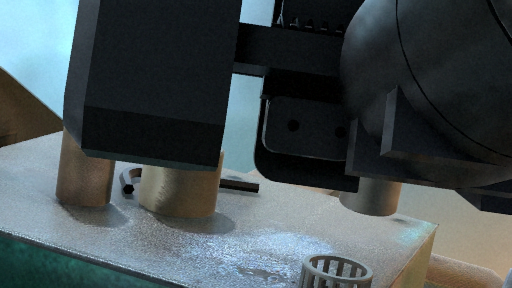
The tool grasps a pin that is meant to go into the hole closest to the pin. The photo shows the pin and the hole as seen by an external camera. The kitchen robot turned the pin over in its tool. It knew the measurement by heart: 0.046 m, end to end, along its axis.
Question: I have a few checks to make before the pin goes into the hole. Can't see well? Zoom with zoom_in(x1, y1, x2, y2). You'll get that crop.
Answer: zoom_in(270, 118, 440, 288)
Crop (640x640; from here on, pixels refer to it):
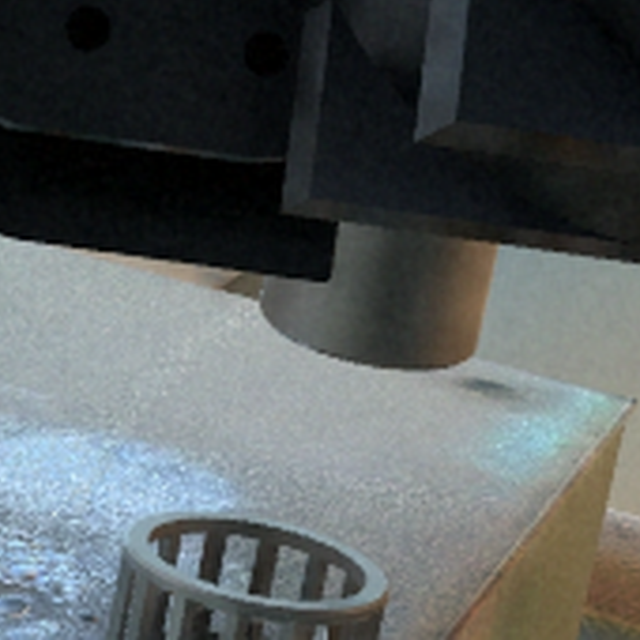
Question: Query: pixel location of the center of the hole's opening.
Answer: (257,558)
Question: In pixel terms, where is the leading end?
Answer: (366,331)
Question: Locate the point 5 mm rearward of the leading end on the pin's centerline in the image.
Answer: (377,279)
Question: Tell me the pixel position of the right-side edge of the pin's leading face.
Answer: (475,354)
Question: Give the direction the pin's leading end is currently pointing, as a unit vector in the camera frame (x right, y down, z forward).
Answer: [-0.16, 0.95, 0.28]
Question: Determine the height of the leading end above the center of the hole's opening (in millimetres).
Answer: 23 mm
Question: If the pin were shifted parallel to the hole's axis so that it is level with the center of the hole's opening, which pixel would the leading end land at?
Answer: (317,570)
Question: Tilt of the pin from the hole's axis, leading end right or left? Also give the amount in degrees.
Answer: 0°
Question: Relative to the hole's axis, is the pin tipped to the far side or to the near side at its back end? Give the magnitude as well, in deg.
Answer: Near side, 3°
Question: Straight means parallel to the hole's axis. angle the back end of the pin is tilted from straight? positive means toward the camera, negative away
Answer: +3°
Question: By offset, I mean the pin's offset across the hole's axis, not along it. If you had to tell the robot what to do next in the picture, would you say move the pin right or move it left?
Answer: I'd say move it left.
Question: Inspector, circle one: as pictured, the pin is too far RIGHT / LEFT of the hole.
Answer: Right
